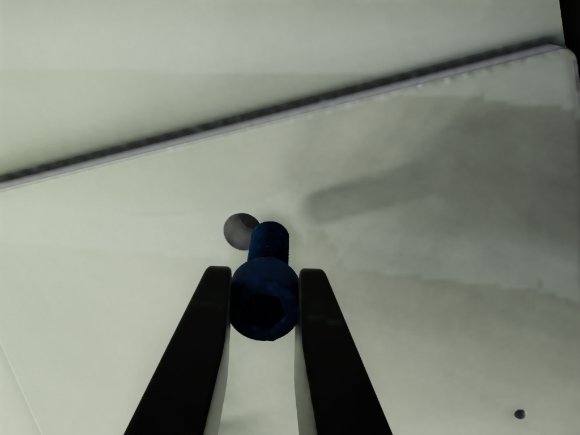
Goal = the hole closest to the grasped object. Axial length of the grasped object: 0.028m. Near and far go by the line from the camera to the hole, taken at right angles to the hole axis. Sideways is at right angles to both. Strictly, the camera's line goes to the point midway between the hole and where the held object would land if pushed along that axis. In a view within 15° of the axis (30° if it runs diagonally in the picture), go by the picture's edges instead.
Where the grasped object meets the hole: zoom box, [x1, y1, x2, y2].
[170, 140, 370, 340]
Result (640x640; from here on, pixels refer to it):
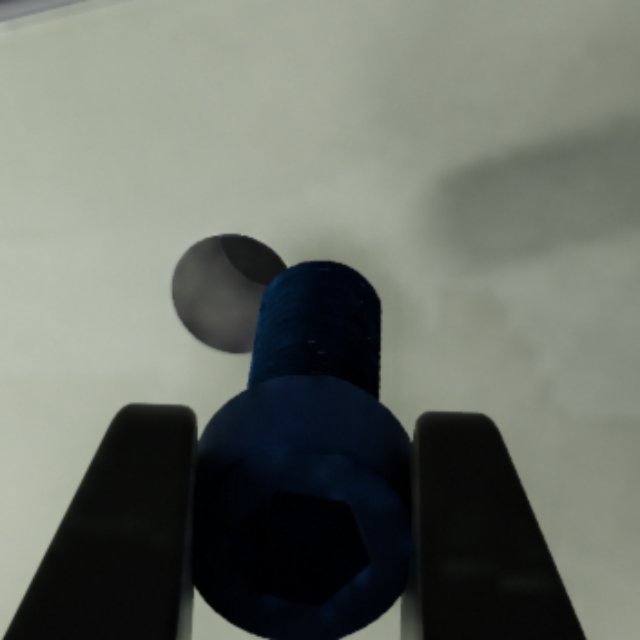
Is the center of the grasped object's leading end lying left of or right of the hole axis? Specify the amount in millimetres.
5.8 mm right
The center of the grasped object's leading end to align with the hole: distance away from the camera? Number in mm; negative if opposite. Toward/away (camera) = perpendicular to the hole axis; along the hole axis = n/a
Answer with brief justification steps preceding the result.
Leading end at [320, 312], hole at [233, 294]
Gap along the axis ≈ 9.6 mm
Pushed straight in, it lands at [346, 264]
Its miss has a component of 84.7 px closer to the camera
Scale that way ≈ 12.87 px/mm
Offset = 84.7 / 12.87 = 6.6 mm
So: 6.6
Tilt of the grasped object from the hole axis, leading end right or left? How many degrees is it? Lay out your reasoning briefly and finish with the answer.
Leading end at [320, 312]
20 mm back along its center line: [306, 467]
If it were straight, that would be at [252, 436]
The difference has a component of 61.9 px right
At about 17.62 px/mm, that's 61.9 / 17.62 = 3.5 mm
Its rear end leans asin(3.5 / 20) = 10° that way, so its leading end points left
So: 10 deg left
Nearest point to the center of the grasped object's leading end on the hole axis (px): [199, 343]
